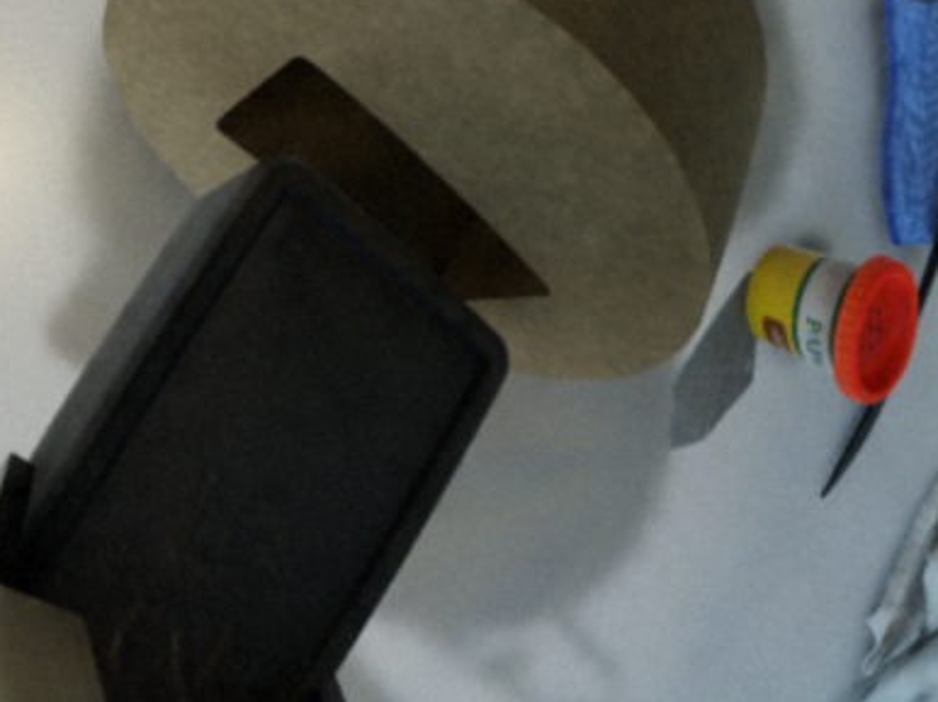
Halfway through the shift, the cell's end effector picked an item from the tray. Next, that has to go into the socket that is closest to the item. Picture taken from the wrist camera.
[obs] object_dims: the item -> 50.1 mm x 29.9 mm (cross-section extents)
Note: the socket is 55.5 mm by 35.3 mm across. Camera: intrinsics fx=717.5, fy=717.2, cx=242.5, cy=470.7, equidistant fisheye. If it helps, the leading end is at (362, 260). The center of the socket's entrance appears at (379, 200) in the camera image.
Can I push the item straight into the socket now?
Not yet. Move the item 2.7 mm left and 2.4 mm to the far side. Then guide it straight in.
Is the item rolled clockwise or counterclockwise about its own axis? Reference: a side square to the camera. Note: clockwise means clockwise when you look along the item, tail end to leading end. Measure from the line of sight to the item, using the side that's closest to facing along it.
Clockwise
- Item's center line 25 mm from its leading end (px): (281, 392)
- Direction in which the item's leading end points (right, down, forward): [0.52, -0.85, 0.05]
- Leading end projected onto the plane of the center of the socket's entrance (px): (396, 203)
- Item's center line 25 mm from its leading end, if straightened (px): (283, 393)
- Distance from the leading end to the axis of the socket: 3.6 mm
